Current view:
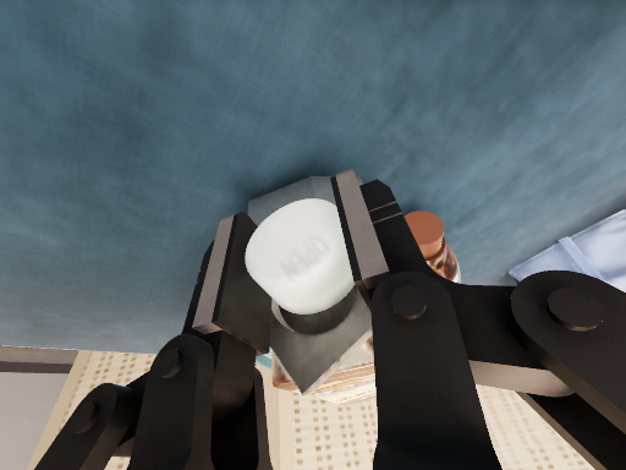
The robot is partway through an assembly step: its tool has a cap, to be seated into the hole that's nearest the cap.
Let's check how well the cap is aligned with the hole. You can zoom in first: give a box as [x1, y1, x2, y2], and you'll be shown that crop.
[220, 190, 420, 390]
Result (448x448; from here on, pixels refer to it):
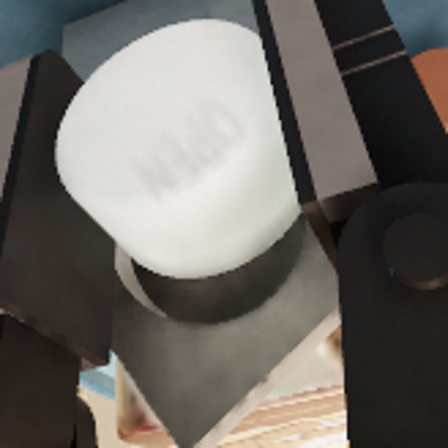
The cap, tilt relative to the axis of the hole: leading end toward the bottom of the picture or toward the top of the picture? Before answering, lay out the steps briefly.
Leading end at (210, 175)
10 mm back along its center line: (180, 132)
If it were straight, that would be at (193, 151)
The difference has a component of 21.1 px toward the top of the picture
At about 7.32 px/mm, that's 21.1 / 7.32 = 2.9 mm
Its rear end leans asin(2.9 / 10) = 17° that way, so its leading end points toward the bottom of the picture
=> down
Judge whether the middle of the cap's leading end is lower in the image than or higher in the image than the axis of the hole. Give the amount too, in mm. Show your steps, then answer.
Leading end at (210, 175), hole at (203, 216)
Gap along the axis ≈ 10.9 mm
Pushed straight in, it lands at (225, 197)
Its miss has a component of 18.2 px toward the top of the picture
Scale that way ≈ 6.27 px/mm
Offset = 18.2 / 6.27 = 2.9 mm
=> higher, 2.9 mm
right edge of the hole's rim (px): (305, 210)
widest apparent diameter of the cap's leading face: 220 px
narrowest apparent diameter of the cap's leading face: 164 px
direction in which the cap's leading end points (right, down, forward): [0.40, 0.64, 0.66]
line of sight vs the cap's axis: 42°
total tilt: 20°
